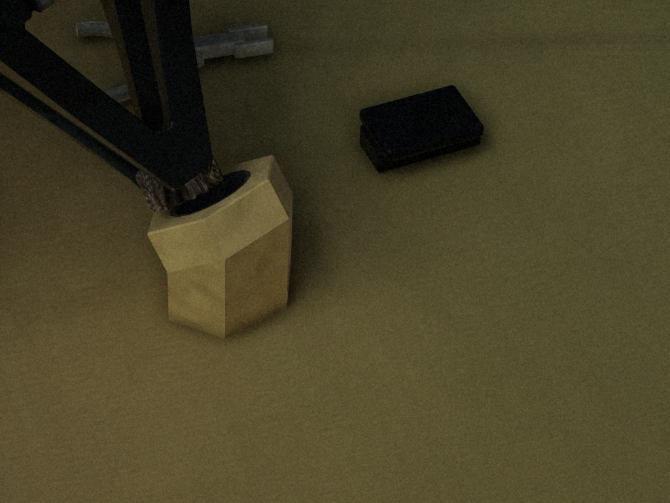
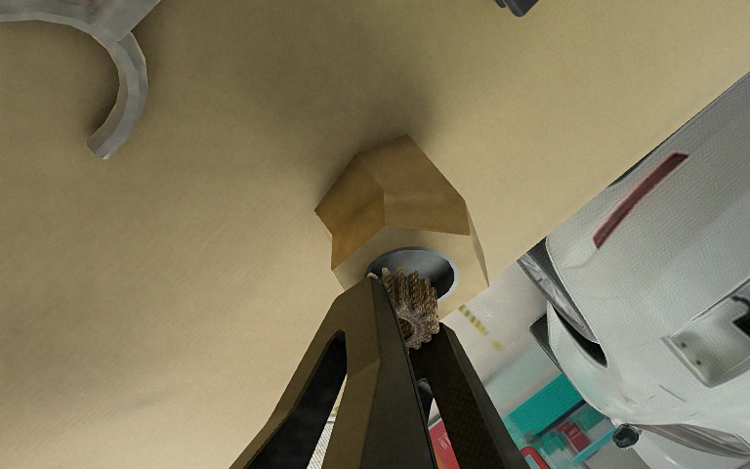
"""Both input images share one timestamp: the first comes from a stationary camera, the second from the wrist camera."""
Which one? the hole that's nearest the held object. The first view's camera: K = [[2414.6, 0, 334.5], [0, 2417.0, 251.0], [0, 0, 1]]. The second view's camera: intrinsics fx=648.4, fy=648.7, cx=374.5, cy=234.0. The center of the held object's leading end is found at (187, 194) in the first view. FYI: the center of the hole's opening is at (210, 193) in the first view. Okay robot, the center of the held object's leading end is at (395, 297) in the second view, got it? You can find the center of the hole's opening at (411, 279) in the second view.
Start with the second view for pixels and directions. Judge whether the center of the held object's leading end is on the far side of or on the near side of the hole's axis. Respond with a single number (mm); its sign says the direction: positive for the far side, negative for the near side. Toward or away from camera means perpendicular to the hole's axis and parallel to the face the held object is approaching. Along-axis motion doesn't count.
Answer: +3.3
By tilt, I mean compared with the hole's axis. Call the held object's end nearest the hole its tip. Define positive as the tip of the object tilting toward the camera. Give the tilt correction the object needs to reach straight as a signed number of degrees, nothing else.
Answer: 5
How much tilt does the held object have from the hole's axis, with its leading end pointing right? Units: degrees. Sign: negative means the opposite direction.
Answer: +1
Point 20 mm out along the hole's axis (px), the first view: (176, 127)
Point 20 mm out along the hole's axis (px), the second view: (416, 344)
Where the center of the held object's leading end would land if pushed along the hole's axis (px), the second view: (395, 288)
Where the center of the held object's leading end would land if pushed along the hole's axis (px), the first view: (192, 203)
